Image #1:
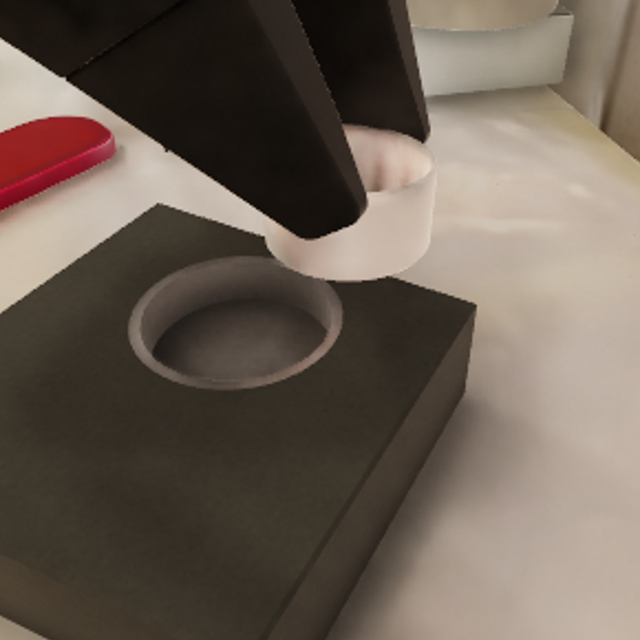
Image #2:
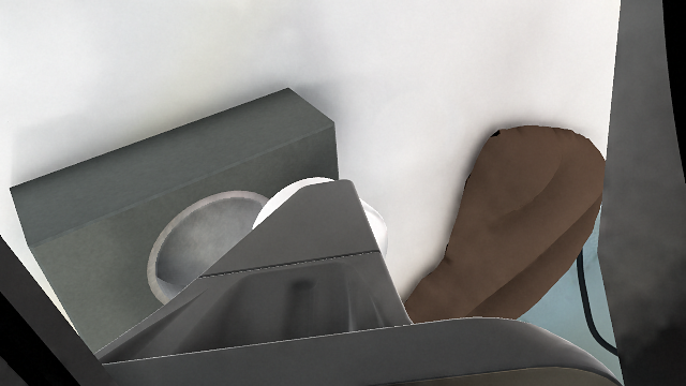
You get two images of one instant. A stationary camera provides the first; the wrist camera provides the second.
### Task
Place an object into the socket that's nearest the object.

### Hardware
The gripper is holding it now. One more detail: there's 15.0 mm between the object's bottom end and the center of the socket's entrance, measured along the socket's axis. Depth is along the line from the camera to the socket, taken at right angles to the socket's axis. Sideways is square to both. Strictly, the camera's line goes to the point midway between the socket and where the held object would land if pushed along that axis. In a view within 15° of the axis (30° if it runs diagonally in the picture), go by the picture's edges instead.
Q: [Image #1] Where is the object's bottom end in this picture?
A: (348, 241)
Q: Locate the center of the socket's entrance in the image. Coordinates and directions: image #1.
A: (238, 316)
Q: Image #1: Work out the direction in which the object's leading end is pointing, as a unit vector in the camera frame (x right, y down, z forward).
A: [-0.06, 0.80, 0.60]
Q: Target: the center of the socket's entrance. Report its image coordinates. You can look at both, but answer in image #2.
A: (220, 254)
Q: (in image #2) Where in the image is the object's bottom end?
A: (303, 228)
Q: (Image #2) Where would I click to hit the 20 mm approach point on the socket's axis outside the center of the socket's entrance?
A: (257, 304)
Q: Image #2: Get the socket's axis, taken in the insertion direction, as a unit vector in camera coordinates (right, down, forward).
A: [-0.56, -0.50, 0.67]
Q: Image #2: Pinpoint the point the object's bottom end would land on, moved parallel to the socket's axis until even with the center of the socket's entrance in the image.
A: (272, 195)
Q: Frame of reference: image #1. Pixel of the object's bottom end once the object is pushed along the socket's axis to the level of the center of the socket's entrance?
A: (349, 310)
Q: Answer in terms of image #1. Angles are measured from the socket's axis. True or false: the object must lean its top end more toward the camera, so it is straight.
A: True
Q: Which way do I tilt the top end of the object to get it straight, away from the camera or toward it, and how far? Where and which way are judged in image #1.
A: Toward the camera, 5 degrees
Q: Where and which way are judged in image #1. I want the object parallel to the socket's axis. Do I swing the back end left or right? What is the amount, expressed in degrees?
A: 0 degrees
